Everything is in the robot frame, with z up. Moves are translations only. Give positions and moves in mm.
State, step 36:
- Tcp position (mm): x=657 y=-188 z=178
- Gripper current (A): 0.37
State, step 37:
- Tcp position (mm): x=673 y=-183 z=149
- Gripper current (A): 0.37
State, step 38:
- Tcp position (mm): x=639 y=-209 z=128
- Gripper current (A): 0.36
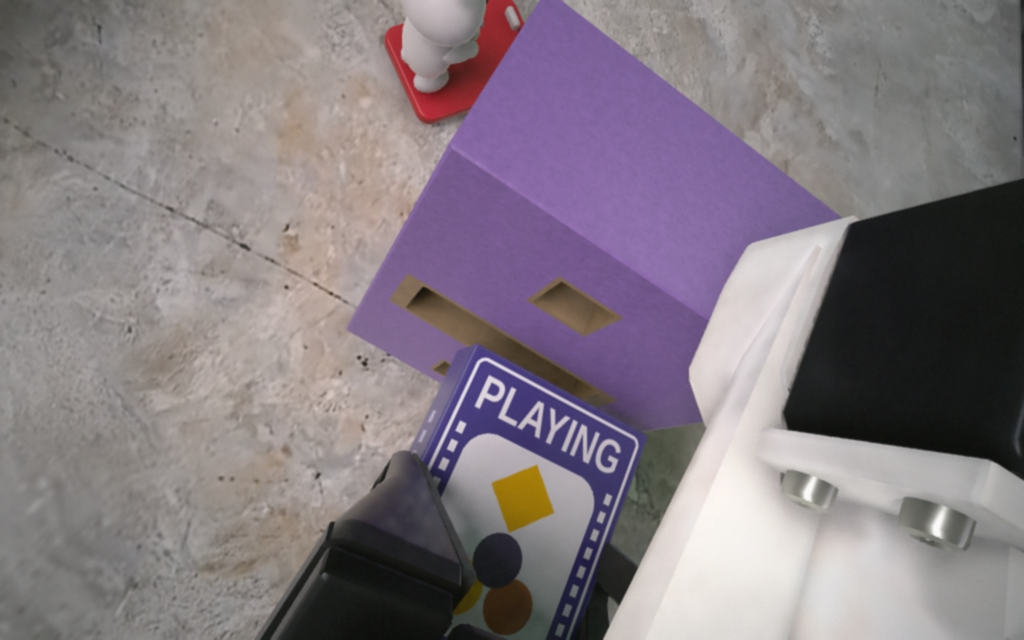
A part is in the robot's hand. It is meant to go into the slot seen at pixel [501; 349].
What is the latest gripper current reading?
0.36 A
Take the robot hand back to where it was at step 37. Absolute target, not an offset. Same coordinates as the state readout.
x=673 y=-183 z=149
